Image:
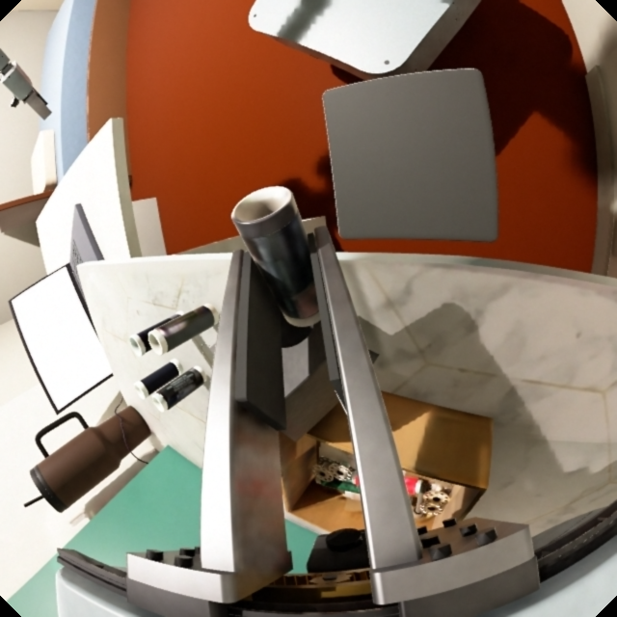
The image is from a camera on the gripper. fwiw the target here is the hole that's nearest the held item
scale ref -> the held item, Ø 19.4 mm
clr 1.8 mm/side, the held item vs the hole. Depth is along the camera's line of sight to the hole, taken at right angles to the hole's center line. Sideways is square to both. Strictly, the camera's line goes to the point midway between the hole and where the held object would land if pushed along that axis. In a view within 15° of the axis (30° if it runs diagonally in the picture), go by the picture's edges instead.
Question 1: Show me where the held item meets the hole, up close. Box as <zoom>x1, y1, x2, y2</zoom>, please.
<zoom>200, 120, 470, 390</zoom>
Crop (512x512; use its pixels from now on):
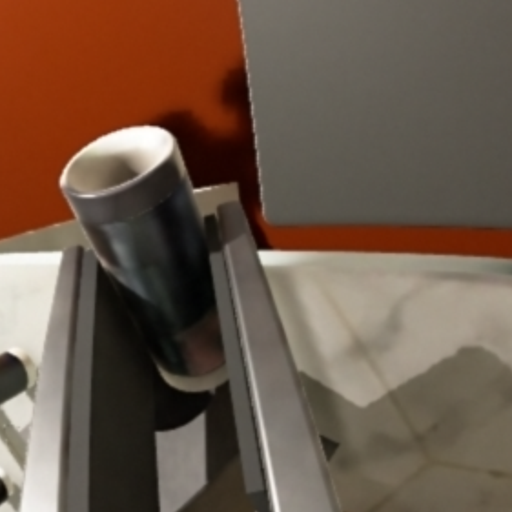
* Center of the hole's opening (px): (168, 389)
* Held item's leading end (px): (201, 355)
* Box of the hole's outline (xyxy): [122, 351, 215, 431]
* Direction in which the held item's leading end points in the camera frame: [0.25, 0.59, 0.77]
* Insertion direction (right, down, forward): [0.26, 0.61, 0.75]
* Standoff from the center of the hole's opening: 9.3 mm
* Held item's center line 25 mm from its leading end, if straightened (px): (166, 273)
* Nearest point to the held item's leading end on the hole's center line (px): (155, 365)
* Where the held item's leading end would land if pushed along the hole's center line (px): (212, 380)

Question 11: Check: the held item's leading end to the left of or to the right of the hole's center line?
Right

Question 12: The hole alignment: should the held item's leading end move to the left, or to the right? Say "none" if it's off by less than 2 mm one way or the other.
Left
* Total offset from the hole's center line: 10.8 mm
